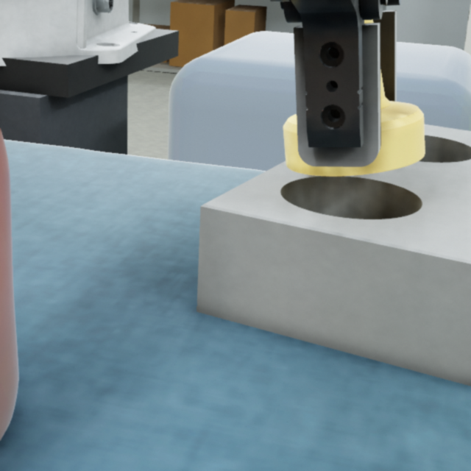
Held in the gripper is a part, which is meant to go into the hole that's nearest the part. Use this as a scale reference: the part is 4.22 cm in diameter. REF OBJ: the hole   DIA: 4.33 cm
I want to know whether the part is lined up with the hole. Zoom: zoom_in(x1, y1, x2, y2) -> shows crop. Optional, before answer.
zoom_in(210, 20, 460, 270)
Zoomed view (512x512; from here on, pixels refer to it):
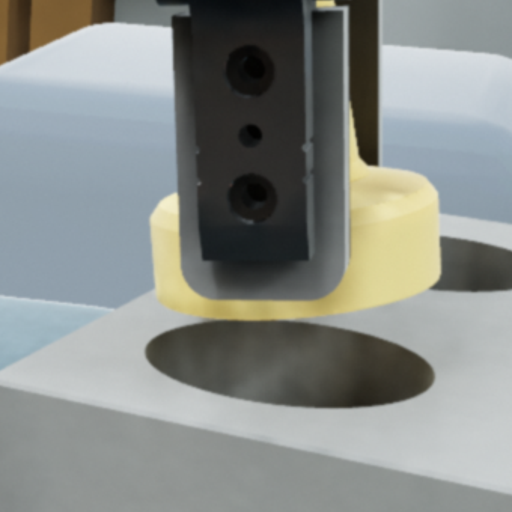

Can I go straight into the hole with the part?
No. Swing the part's upper end 11 degrees to the right, pivoting on its leading end. Then push it straight in.
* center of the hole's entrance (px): [289, 360]
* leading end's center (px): [297, 287]
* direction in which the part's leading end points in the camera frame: [0.13, 0.95, 0.29]
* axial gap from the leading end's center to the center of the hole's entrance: 11.3 mm
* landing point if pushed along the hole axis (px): [290, 360]
